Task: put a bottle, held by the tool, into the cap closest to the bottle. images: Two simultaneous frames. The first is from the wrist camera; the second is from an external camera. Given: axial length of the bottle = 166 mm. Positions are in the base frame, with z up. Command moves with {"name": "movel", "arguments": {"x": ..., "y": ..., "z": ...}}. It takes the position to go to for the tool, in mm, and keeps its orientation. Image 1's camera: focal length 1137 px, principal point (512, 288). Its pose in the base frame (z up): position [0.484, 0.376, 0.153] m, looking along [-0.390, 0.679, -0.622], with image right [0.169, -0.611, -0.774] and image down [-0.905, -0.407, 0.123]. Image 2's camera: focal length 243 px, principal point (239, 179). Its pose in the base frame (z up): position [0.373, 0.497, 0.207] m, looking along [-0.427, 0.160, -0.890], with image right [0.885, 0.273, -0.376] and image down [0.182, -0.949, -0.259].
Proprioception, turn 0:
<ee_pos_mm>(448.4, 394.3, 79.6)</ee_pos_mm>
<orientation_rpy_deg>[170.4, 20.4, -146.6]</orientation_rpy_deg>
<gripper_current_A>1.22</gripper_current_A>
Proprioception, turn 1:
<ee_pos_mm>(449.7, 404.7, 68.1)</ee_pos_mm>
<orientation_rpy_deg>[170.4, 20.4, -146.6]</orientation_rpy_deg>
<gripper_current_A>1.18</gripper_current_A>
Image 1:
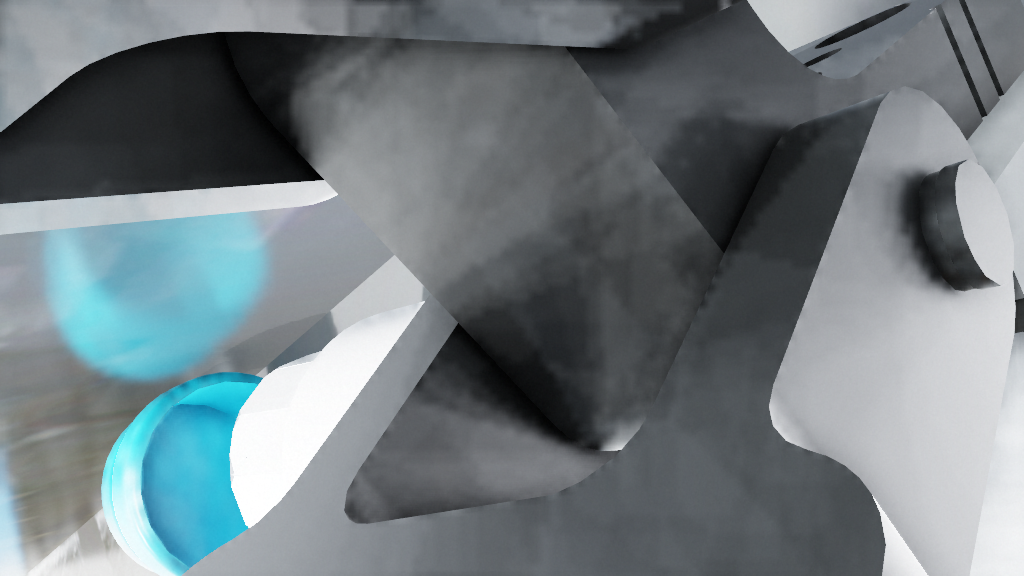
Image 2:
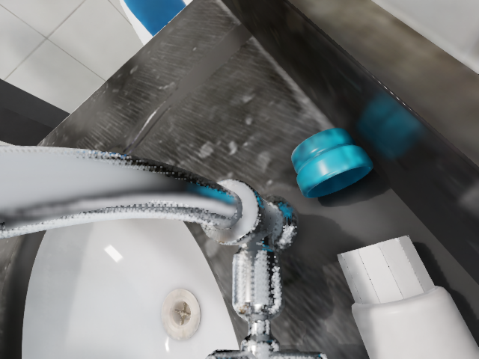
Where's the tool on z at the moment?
68.1 mm
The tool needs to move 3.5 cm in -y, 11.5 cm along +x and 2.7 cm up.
{"name": "movel", "arguments": {"x": 564.7, "y": 369.7, "z": 95.1}}
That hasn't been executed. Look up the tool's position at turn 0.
(448.4, 394.3, 79.6)
